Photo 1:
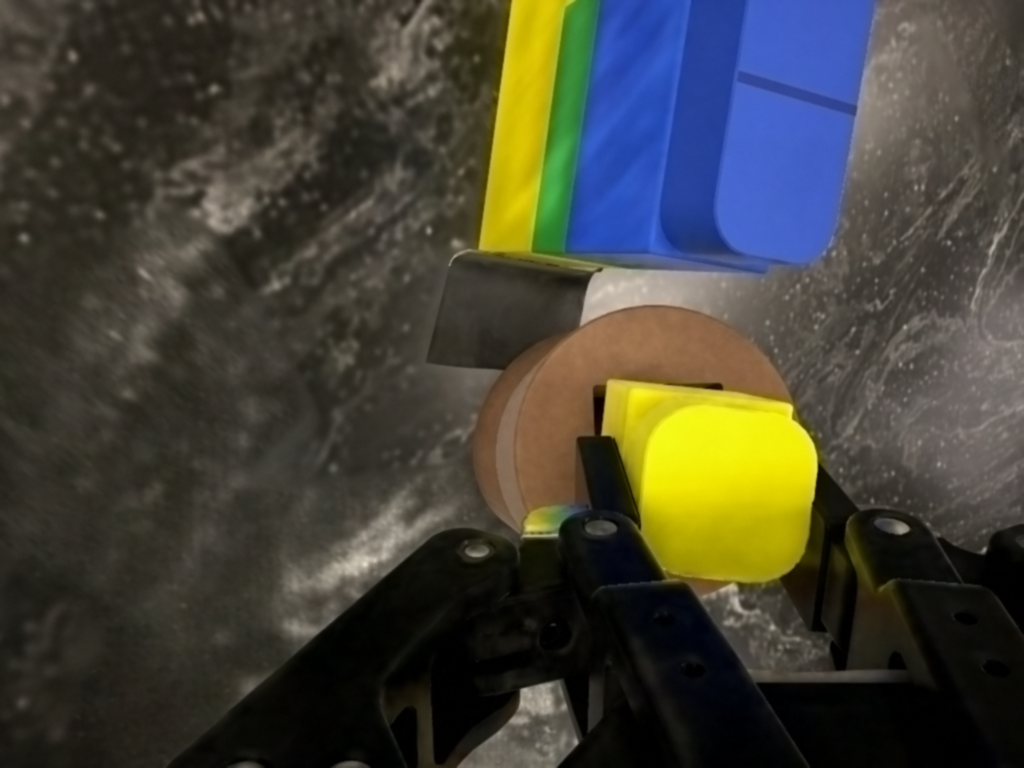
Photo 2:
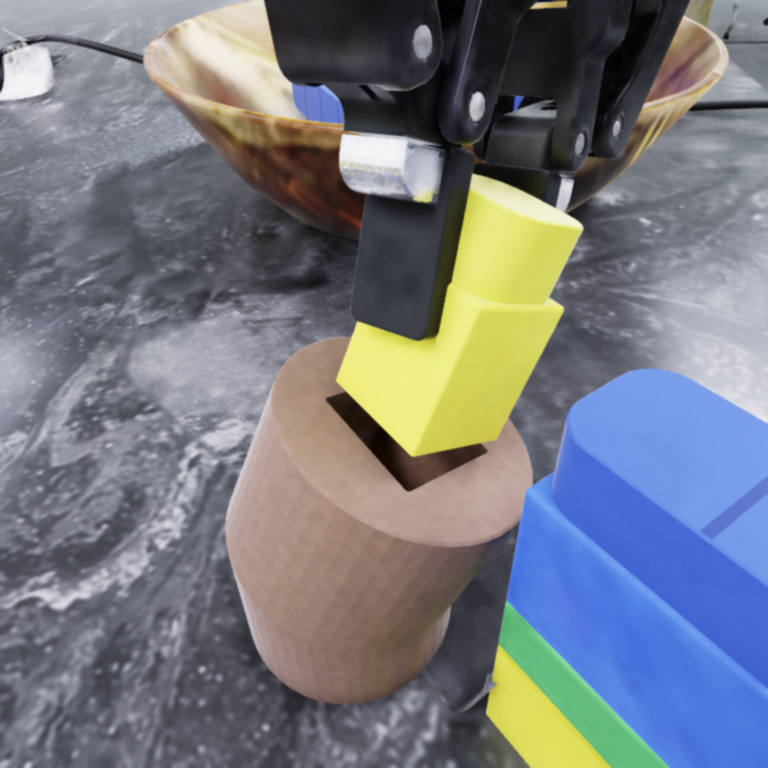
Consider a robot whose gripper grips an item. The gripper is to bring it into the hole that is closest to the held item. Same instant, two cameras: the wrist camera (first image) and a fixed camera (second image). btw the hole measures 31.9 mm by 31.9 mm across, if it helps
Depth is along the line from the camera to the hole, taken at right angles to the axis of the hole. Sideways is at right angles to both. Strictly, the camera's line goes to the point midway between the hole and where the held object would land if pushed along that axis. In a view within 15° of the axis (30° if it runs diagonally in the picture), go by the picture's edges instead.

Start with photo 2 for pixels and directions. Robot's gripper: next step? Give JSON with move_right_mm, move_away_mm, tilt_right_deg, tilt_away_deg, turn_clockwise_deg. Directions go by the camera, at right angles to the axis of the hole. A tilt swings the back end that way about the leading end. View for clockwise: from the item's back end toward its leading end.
{"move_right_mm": 0.2, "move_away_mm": -0.4, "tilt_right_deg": 5, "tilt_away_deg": -9, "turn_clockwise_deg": -7}
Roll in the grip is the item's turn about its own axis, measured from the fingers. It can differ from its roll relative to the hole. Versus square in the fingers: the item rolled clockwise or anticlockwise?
clockwise
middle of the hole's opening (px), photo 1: [661, 450]
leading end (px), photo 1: [666, 451]
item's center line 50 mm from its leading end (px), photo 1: [719, 489]
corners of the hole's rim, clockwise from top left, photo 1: [592, 385], [722, 382], [729, 516], [597, 520]
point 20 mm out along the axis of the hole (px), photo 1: [687, 448]
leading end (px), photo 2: [416, 410]
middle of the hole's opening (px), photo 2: [408, 425]
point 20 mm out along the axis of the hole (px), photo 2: [441, 367]
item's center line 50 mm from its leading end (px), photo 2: [500, 221]
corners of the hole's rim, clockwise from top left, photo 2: [324, 398], [409, 371], [489, 451], [407, 492]
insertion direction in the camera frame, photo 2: [-0.36, 0.72, 0.59]
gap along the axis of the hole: 5.1 mm
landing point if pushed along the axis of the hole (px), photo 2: [408, 424]
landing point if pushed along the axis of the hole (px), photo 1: [660, 452]
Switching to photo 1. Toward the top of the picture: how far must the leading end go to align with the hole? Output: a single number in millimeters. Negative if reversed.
0.3
